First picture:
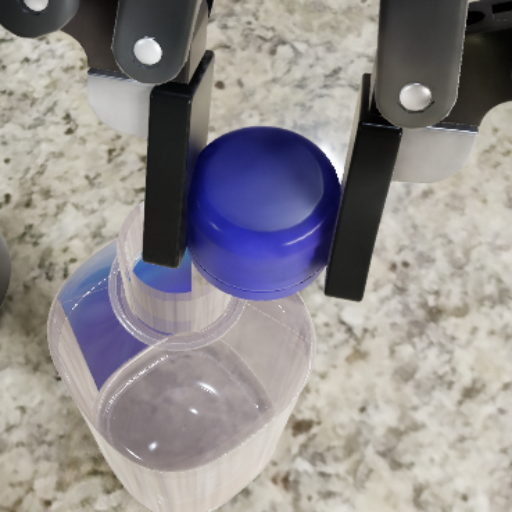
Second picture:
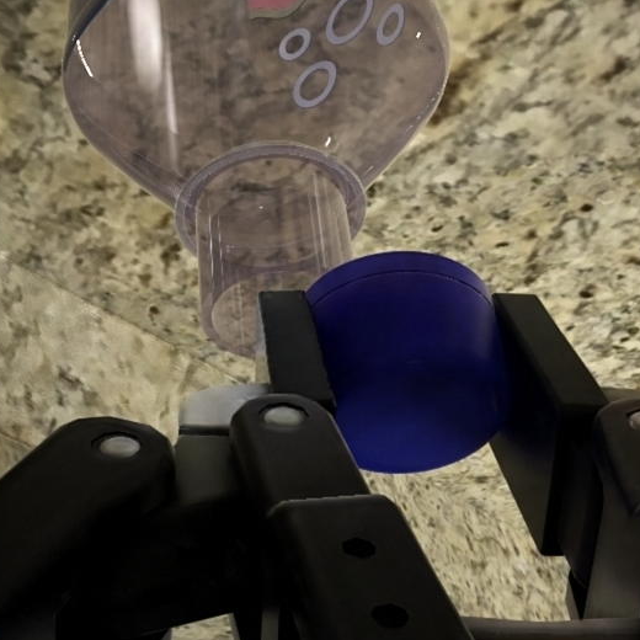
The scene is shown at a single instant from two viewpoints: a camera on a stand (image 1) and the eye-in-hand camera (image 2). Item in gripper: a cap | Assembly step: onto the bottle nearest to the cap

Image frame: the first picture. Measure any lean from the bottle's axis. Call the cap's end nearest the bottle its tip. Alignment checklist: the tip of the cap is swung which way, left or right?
right
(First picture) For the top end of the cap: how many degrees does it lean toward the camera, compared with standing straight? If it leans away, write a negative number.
-4°
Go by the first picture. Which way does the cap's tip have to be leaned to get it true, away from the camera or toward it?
Away
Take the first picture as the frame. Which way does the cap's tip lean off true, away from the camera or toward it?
Toward
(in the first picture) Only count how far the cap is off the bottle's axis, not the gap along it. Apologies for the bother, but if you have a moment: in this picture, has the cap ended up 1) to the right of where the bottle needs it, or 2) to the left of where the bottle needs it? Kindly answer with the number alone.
1
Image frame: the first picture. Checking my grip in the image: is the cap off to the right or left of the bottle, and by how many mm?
Right, 17 mm
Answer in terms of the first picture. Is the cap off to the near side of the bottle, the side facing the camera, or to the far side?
far
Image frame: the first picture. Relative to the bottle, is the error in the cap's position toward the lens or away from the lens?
Away from the lens
